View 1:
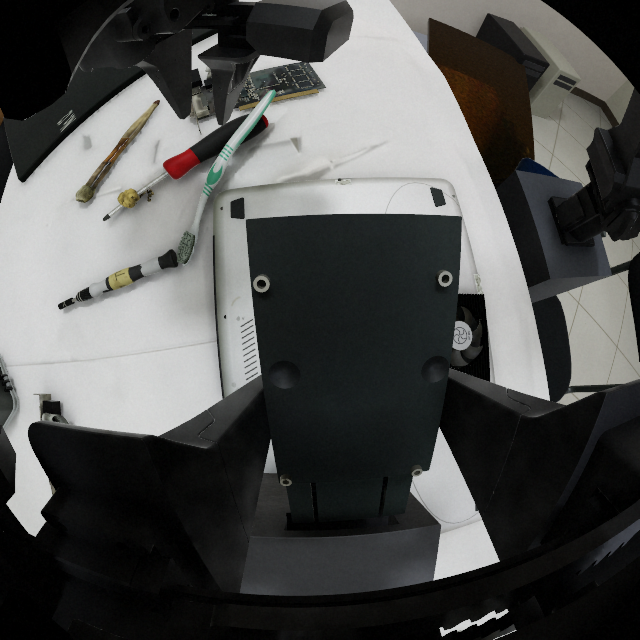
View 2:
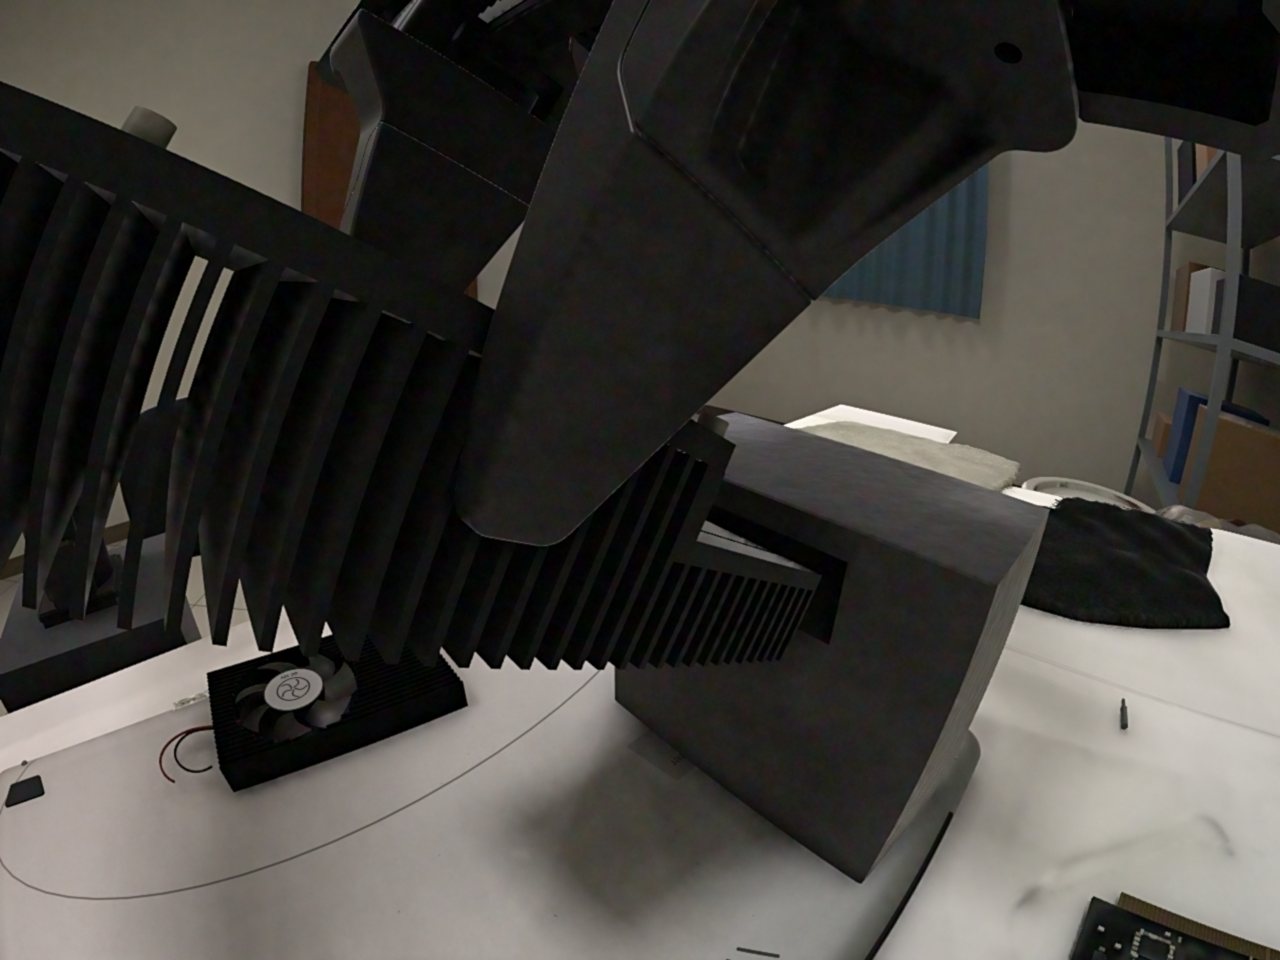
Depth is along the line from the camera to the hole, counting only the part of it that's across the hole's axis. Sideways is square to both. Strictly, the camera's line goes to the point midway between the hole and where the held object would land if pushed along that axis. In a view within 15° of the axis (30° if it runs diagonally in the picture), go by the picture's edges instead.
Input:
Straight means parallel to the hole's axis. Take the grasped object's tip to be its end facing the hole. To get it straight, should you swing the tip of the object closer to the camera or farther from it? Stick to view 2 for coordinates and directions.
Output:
closer

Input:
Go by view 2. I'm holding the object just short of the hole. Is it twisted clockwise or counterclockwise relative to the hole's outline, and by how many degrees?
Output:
Clockwise, 1.5 degrees.

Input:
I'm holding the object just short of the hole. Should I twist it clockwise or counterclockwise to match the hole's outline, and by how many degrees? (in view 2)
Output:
Counterclockwise, 1.5 degrees.

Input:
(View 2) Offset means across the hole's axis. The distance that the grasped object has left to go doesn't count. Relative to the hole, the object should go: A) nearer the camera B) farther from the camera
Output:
A

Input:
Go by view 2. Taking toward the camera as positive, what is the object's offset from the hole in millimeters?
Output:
-3.4 mm

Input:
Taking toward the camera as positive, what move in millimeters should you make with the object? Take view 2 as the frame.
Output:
3.4 mm

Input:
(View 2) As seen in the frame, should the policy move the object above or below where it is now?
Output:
Below

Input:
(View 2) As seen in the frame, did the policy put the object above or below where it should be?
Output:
Above

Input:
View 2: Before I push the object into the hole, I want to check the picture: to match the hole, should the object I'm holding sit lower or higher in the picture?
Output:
lower

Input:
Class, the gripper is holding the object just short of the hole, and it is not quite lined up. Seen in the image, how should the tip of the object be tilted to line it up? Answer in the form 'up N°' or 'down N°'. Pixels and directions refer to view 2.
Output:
up 18.8°

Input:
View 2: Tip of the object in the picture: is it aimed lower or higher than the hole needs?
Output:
lower

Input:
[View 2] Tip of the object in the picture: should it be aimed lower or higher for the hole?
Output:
higher
